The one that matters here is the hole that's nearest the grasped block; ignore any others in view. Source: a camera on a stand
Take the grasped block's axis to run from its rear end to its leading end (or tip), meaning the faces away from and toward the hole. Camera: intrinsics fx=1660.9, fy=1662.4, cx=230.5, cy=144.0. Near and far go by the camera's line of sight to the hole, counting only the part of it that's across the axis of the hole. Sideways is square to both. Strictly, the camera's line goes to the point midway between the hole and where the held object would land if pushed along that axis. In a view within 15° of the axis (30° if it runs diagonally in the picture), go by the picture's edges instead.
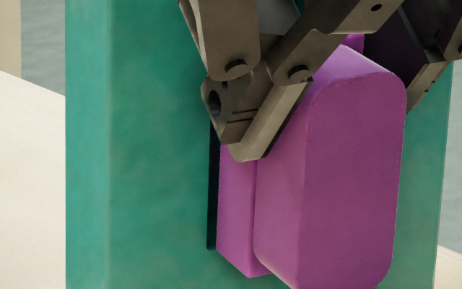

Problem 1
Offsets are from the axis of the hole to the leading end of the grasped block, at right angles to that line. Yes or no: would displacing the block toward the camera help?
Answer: Yes
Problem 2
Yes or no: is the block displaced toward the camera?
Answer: No
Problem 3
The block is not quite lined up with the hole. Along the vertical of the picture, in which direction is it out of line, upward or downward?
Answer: Downward
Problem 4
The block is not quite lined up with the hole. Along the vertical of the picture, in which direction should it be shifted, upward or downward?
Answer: Upward
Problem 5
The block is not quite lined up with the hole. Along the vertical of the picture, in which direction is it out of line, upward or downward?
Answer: Downward
